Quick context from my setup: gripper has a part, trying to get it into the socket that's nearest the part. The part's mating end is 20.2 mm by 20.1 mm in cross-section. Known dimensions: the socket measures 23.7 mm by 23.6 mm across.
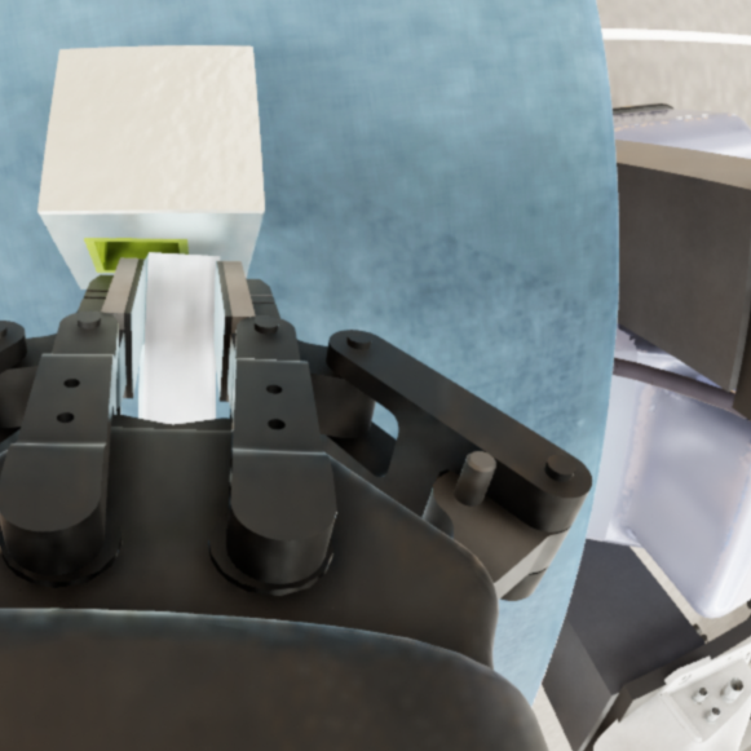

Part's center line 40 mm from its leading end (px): (179, 402)
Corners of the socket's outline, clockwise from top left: (92, 241), (179, 241), (180, 270), (104, 270)

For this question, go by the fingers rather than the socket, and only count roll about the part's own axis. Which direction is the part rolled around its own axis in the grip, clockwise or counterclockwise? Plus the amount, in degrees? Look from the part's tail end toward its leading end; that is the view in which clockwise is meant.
Clockwise, 9 degrees

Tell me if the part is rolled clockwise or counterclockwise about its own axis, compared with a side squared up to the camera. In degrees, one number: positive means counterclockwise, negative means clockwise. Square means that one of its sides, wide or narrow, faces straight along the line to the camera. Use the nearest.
-8
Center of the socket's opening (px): (139, 257)
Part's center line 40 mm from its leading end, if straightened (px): (178, 402)
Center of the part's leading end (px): (179, 262)

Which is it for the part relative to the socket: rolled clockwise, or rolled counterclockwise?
Clockwise

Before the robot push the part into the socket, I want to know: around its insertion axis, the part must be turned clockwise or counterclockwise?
Counterclockwise
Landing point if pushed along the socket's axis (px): (179, 254)
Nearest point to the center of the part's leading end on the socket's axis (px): (139, 264)
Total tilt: 1 degree
